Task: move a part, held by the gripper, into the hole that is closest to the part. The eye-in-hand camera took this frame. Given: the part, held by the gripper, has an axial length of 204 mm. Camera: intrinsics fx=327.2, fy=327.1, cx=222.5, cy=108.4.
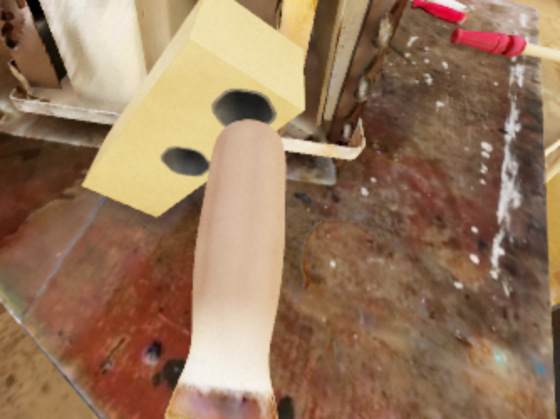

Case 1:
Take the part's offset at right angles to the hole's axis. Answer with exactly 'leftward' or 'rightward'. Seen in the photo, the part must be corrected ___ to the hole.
leftward
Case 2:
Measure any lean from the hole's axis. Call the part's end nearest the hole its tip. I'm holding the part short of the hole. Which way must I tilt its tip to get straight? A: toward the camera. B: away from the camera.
B
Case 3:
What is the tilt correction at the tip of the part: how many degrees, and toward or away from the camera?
6° away from the camera
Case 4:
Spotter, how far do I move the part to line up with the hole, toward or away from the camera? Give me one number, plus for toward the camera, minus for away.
-20.0 mm
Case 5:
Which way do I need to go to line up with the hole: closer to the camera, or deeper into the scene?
Deeper into the scene.
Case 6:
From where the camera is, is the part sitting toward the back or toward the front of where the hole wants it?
front
